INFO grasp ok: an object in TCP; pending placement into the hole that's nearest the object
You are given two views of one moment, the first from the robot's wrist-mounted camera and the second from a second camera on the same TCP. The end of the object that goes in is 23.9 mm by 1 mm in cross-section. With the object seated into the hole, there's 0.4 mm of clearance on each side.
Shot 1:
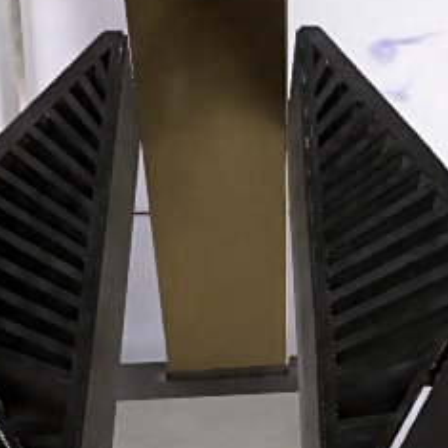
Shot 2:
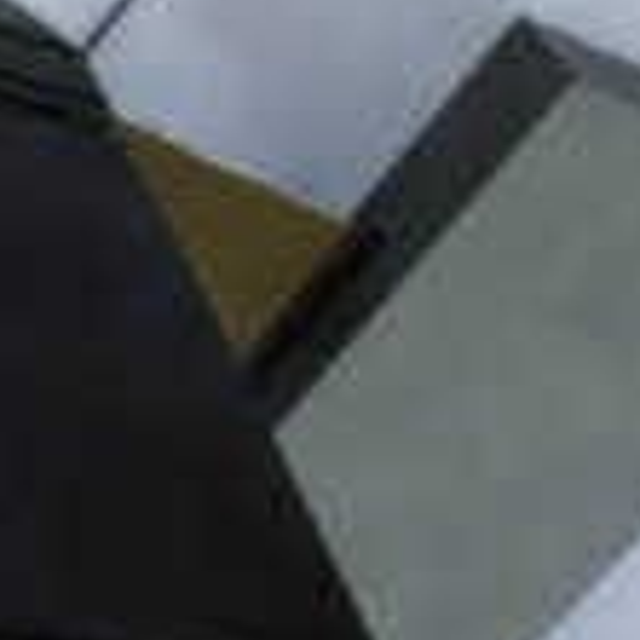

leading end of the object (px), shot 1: (228, 366)
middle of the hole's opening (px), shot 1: (227, 373)
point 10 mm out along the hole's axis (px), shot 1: (228, 350)
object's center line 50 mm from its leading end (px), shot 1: (217, 172)
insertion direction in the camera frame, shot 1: [-0.06, 0.64, 0.77]
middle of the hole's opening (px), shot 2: (297, 329)
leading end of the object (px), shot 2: (274, 316)
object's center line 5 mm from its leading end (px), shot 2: (224, 293)
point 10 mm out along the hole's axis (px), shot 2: (208, 299)
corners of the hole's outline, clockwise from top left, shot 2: (376, 220), (387, 237), (221, 435), (212, 416)
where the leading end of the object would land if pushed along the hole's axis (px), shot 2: (297, 324)
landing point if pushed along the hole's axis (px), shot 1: (228, 371)

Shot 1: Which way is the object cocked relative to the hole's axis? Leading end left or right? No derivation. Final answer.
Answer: right

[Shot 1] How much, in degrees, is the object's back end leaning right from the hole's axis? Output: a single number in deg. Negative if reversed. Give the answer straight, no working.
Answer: -3.9

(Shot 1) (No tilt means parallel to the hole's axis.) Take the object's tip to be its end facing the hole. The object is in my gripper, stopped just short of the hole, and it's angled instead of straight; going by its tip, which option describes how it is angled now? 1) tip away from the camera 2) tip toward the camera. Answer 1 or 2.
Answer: 2

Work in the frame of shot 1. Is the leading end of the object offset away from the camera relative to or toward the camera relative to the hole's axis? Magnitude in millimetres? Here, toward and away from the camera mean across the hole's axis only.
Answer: 0 mm

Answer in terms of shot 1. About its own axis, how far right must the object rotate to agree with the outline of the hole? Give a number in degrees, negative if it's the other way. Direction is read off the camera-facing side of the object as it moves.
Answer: 1.2

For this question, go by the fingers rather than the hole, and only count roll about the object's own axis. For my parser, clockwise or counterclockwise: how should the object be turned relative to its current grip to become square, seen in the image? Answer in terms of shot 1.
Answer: clockwise

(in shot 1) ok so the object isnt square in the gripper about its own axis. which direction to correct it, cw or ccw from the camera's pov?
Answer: cw

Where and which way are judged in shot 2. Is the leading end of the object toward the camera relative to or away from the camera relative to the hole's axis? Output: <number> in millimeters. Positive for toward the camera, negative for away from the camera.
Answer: 0

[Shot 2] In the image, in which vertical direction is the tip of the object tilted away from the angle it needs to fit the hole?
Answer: Down

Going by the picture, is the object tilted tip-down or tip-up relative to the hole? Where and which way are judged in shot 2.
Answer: tip-down
